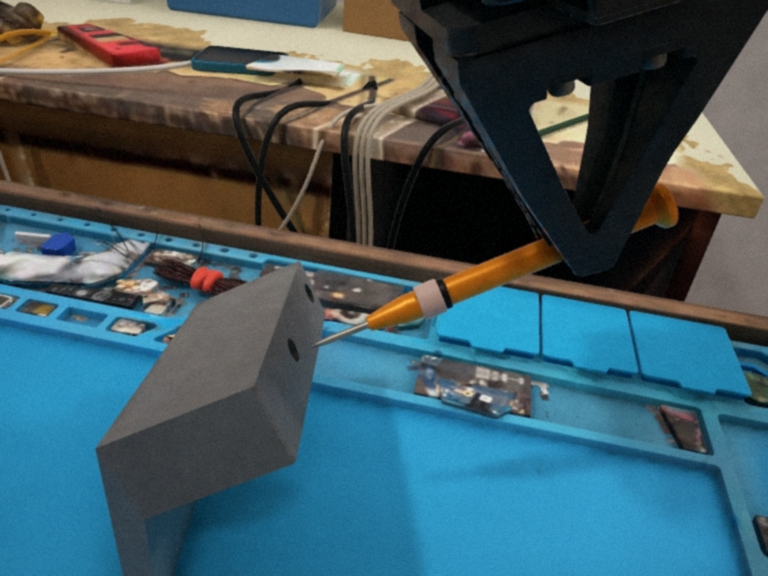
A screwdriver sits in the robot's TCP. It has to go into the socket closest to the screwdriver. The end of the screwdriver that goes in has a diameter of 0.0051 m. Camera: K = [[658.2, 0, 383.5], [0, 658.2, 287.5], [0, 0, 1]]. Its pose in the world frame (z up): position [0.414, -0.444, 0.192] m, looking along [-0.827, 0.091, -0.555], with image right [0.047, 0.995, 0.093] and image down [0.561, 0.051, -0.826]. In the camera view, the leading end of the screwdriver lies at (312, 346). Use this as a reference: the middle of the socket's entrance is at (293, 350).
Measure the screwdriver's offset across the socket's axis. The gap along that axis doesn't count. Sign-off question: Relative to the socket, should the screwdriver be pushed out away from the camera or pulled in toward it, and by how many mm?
In toward the camera, 3 mm
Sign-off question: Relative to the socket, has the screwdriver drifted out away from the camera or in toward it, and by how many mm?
Out away from the camera, 3 mm
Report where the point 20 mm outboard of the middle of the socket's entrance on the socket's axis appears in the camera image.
(356, 325)
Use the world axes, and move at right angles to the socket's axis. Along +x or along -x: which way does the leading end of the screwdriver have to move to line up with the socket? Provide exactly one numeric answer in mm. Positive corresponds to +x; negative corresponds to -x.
2
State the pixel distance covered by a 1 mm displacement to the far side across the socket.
1.0
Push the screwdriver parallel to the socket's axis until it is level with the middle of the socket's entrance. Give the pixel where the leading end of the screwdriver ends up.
(297, 352)
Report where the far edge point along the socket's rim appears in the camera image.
(296, 348)
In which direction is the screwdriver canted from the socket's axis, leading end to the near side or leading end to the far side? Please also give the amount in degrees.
near side, 6 deg
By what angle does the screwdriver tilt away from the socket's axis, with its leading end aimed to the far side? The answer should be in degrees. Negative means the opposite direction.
-6
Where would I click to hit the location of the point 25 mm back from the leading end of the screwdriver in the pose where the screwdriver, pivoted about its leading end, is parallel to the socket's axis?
(390, 315)
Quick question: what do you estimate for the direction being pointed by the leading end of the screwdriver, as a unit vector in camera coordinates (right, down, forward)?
[-0.93, 0.38, 0.04]
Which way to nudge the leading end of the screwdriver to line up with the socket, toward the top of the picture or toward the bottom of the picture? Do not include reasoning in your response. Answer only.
up
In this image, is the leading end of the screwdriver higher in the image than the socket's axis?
no
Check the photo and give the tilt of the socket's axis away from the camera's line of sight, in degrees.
73 deg
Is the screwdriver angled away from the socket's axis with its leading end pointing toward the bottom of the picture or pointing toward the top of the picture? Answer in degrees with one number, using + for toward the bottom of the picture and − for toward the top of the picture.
0
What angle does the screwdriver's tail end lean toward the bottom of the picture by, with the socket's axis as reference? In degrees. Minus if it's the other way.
0
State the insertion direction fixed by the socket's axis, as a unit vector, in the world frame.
[0.05, -0.88, -0.47]
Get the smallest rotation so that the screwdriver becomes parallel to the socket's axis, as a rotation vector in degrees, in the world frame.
[3, 2, -4]
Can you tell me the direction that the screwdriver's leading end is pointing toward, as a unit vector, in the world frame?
[0.14, -0.90, -0.42]
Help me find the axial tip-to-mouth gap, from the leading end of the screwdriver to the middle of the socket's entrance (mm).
5 mm
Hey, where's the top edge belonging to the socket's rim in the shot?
(288, 338)
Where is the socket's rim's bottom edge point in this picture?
(297, 361)
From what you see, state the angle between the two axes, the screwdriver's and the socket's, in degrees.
6 deg
